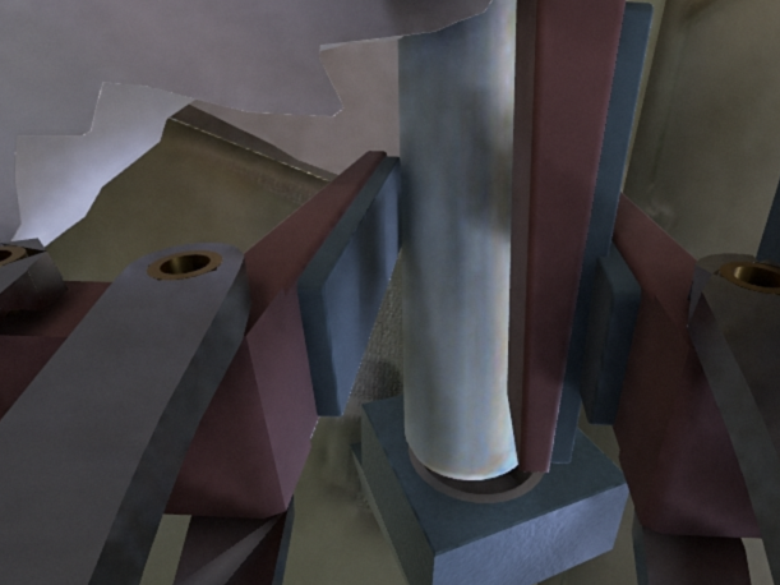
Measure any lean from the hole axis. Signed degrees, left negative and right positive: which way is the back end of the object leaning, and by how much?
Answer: -4°
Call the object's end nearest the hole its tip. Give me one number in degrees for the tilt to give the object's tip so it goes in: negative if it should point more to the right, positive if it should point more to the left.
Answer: +4°
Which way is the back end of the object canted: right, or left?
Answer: It's canted left.
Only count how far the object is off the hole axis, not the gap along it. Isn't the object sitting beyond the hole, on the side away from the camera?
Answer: No
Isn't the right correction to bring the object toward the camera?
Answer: No
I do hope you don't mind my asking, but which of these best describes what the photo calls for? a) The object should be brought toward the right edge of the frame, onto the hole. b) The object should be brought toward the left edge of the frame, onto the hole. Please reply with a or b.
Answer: a
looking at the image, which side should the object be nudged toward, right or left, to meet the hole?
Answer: right
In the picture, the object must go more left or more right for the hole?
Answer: More right
